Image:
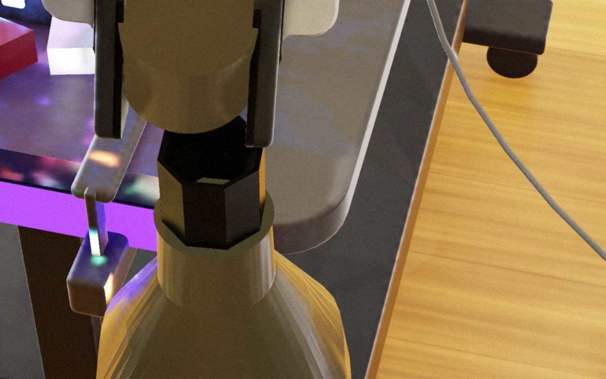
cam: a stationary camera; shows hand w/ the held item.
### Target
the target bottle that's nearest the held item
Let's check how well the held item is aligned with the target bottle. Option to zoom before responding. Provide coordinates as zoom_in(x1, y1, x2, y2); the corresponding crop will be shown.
zoom_in(10, 0, 340, 330)
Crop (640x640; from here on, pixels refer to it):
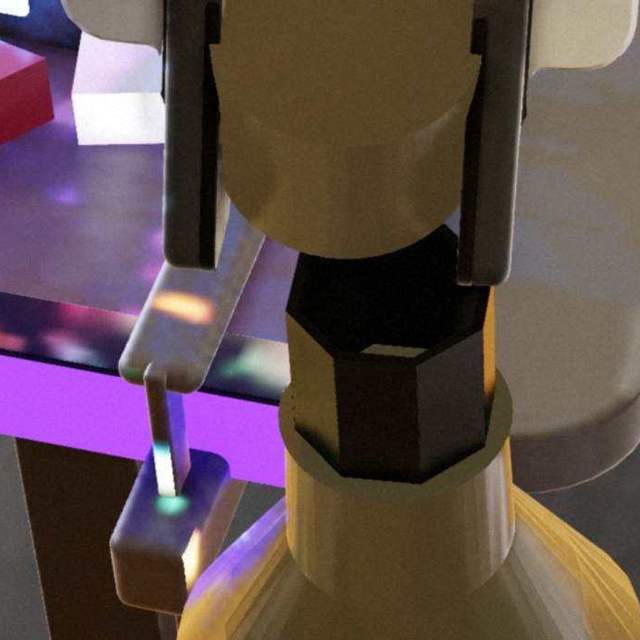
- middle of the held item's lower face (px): [346, 149]
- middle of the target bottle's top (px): [390, 290]
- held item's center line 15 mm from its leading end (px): [346, 81]
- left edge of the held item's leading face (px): [215, 152]
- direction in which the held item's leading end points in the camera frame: [-0.06, 0.48, 0.87]
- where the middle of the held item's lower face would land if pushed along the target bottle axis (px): [351, 239]
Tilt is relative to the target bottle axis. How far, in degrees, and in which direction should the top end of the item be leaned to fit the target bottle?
2° to the left
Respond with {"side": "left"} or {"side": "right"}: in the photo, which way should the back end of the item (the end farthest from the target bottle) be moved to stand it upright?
{"side": "left"}
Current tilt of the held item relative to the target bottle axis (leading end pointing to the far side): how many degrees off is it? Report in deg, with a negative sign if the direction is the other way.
14
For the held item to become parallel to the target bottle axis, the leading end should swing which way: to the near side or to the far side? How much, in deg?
14° to the near side
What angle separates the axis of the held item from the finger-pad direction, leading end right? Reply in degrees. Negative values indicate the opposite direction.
0
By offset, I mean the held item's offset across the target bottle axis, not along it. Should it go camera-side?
Yes.
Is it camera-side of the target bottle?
No.
